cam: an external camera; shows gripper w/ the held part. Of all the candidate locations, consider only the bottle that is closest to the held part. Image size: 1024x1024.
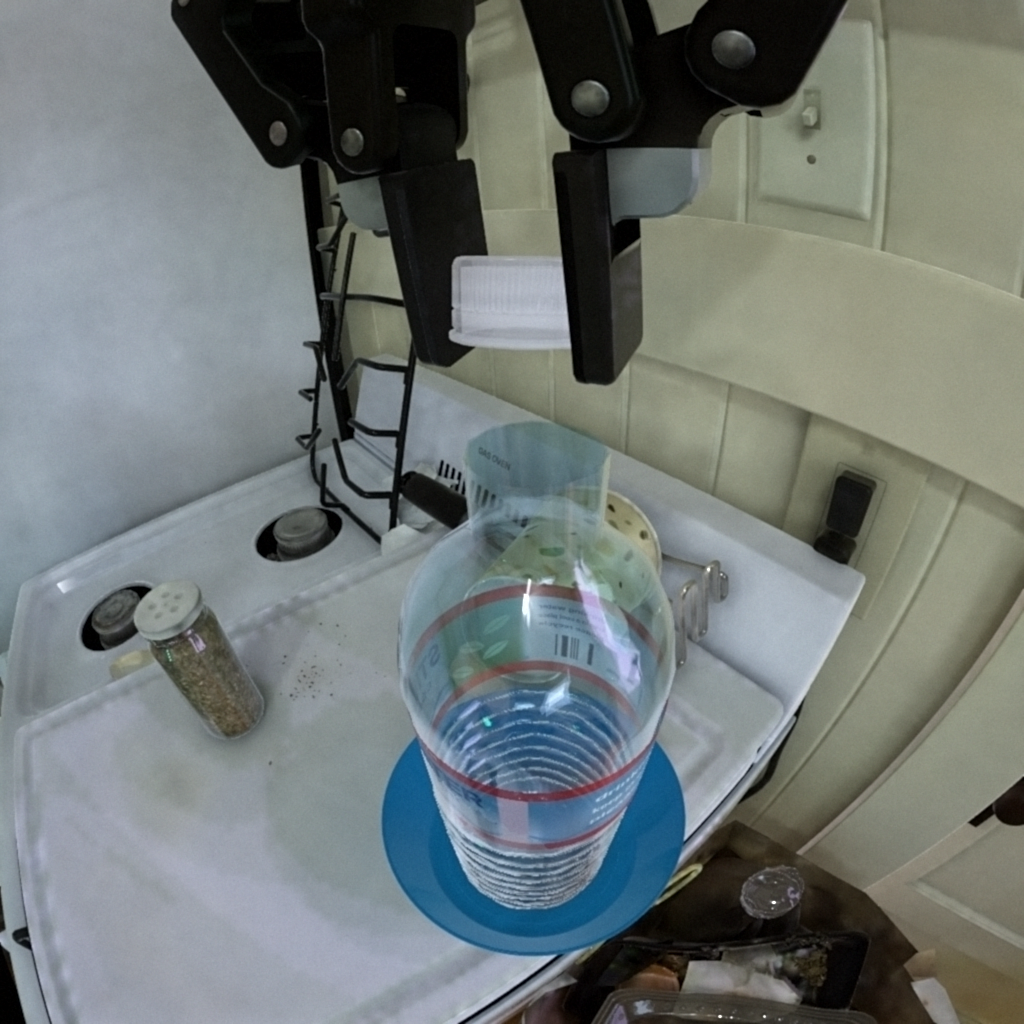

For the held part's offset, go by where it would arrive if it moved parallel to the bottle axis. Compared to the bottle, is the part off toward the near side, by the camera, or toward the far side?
Toward the far side, 16.9 mm.

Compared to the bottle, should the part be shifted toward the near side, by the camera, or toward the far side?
Toward the near side, 16.9 mm.

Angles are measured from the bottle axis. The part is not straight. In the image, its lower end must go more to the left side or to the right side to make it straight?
right

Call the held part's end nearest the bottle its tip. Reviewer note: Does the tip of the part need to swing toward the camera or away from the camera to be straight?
The tip needs to swing 5° away from the camera.

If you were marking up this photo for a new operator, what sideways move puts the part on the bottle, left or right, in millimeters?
Right, 1.1 mm

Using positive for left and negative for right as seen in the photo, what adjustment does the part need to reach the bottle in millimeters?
-1.1 mm
